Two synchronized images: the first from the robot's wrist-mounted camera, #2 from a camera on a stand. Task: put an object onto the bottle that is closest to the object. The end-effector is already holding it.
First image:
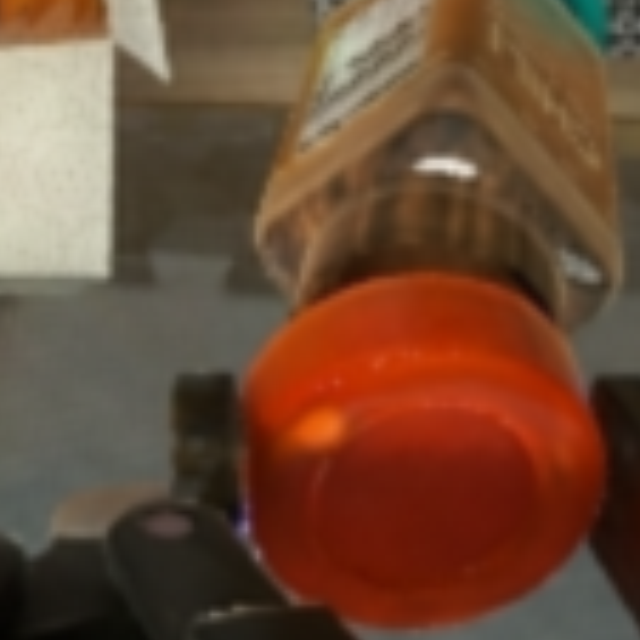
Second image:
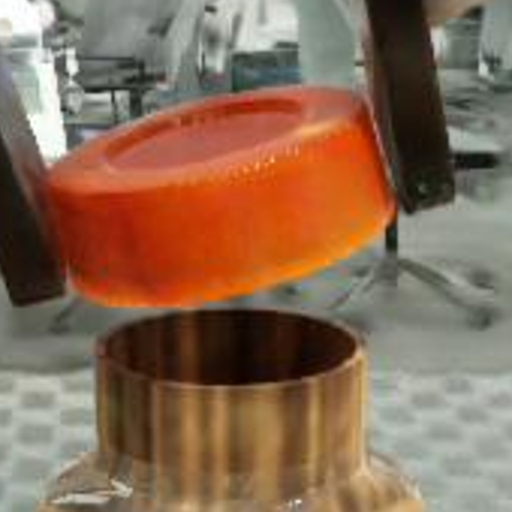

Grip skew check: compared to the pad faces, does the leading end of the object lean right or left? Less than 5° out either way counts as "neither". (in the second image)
neither
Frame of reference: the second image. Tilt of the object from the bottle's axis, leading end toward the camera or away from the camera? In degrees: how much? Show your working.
If it were straight, the object would be seen about 76° from end-on
It's seen about 73° from end-on
Its rear end leans 76 - 73 = 3° toward the camera, so its leading end points away from the camera
So: Away, 3°
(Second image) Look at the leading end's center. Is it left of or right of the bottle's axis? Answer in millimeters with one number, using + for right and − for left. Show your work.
Leading end at (233, 241), bottle at (232, 344)
Gap along the axis ≈ 14.3 mm
Pushed straight on, it lands at (233, 343)
Its miss has a component of 1.2 px right
Scale that way ≈ 7.37 px/mm
Offset = 1.2 / 7.37 = 0.2 mm
So: 0.2
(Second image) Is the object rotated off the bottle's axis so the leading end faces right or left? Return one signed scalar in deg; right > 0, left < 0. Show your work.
Leading end at (233, 241)
10 mm back along its center line: (215, 171)
If it were straight, that would be at (232, 168)
The difference has a component of 17.5 px left
At about 7.58 px/mm, that's 17.5 / 7.58 = 2.3 mm
Its rear end leans asin(2.3 / 10) = 13° that way, so its leading end points right
So: 13
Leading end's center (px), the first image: (411, 424)
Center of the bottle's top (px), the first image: (422, 354)
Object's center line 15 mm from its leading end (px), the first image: (429, 501)
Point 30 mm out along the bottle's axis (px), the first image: (400, 506)
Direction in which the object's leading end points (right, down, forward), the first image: [0.00, -0.51, 0.86]
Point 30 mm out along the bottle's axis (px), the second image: (231, 126)
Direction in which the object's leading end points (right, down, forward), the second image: [0.21, 0.92, 0.32]
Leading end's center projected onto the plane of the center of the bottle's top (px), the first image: (420, 357)
